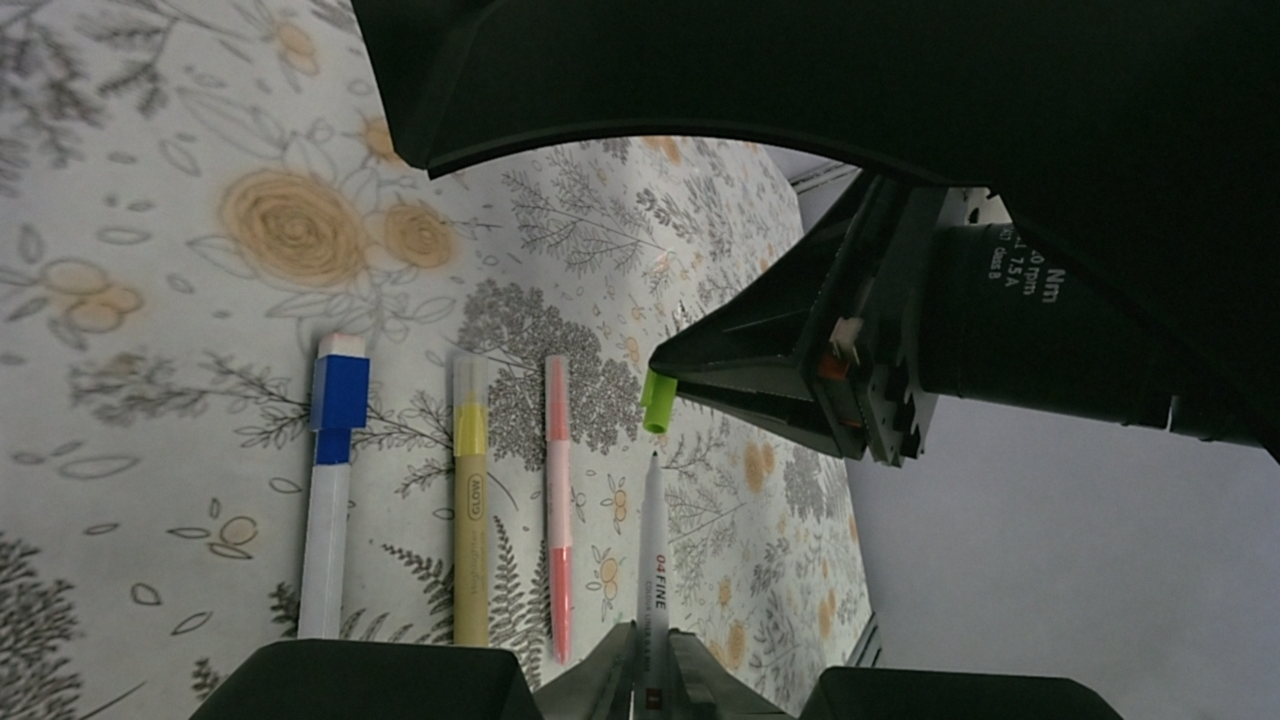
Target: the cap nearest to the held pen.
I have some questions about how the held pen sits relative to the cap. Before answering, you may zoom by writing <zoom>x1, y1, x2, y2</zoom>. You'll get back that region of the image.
<zoom>600, 370, 750, 520</zoom>
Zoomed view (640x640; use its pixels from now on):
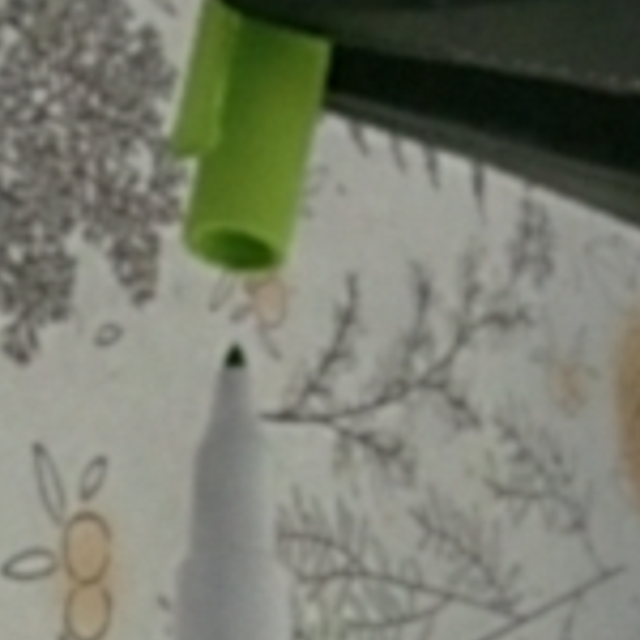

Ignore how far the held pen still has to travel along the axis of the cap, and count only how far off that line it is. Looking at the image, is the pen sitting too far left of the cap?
No

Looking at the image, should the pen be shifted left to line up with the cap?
Yes

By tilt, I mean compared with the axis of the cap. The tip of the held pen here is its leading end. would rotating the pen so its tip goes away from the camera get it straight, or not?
no

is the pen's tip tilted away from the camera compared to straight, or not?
yes

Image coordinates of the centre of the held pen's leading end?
[235, 343]

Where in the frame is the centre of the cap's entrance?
[234, 249]

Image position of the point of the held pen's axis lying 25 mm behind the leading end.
[231, 590]

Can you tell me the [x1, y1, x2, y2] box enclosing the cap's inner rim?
[194, 228, 275, 268]

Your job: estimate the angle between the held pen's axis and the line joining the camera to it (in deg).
57 degrees

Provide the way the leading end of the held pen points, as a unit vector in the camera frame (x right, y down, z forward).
[0.04, -0.71, 0.70]

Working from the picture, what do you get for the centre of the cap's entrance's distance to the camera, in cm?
19.0 cm

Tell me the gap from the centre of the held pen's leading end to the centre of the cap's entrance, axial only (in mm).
11.2 mm
